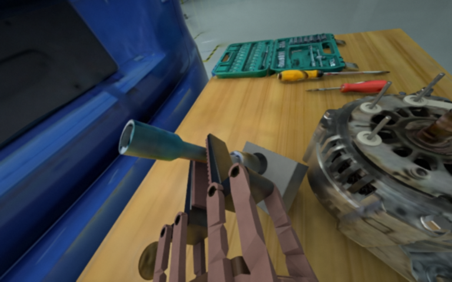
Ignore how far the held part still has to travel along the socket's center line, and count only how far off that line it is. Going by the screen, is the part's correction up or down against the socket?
The correction is up on the screen.
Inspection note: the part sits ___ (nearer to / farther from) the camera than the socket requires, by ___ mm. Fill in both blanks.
Farther from, 7 mm
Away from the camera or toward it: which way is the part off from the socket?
away
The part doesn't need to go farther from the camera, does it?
No, it doesn't.
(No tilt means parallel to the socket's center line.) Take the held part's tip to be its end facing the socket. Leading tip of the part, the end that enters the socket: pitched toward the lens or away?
Away
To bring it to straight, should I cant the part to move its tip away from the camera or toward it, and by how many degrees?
Tip toward the camera, 4°
